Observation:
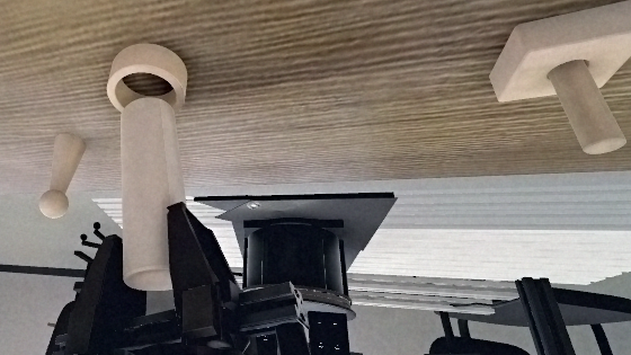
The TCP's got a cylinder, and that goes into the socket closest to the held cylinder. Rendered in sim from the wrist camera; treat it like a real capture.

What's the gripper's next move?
Tilt the cylinder's rear end 10 degrees left and 7 degrees to the far side, pivoting on its leading end. Move the cylinder 3.1 mm left and 10.0 mm to the near side. Then push it straight in.
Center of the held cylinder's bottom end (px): [147, 118]
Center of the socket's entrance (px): [145, 96]
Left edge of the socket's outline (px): [114, 91]
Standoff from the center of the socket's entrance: 5.3 mm
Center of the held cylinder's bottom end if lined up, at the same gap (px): [143, 104]
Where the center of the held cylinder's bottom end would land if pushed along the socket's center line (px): [148, 110]
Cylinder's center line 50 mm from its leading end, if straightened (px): [133, 201]
